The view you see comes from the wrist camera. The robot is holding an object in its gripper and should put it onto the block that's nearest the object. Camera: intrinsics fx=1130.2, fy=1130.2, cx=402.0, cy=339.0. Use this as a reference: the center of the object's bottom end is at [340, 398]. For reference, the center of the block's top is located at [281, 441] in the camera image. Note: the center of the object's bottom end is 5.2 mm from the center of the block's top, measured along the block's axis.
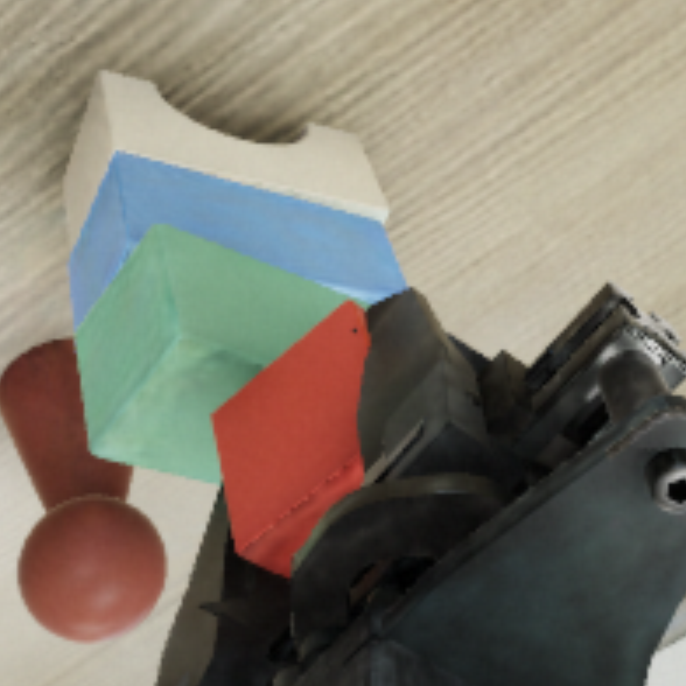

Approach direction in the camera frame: [-0.27, -0.68, 0.68]
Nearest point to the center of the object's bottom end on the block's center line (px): [287, 464]
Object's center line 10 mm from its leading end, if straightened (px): [355, 445]
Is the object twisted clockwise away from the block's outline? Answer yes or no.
Yes
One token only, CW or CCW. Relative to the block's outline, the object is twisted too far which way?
CW
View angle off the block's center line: 50°
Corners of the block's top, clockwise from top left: [179, 335], [456, 427], [361, 525], [85, 457]
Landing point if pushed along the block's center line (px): [332, 375]
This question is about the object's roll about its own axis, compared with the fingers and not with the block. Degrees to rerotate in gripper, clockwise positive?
-9°
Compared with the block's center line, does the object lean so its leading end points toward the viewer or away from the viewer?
Away
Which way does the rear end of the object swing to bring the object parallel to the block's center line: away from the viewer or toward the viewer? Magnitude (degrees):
7° away
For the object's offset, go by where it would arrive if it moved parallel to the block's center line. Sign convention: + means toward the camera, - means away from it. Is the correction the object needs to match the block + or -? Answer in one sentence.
The correction is -.
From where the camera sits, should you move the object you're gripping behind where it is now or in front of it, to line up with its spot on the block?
Behind
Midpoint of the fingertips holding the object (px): [367, 428]
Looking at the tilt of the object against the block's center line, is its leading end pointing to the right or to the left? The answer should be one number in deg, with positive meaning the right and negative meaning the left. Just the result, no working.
0
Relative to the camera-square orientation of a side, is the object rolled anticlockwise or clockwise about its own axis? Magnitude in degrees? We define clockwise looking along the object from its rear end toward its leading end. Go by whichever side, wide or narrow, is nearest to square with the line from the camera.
30° anticlockwise
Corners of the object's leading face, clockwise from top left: [208, 415], [342, 291], [465, 383], [339, 492]
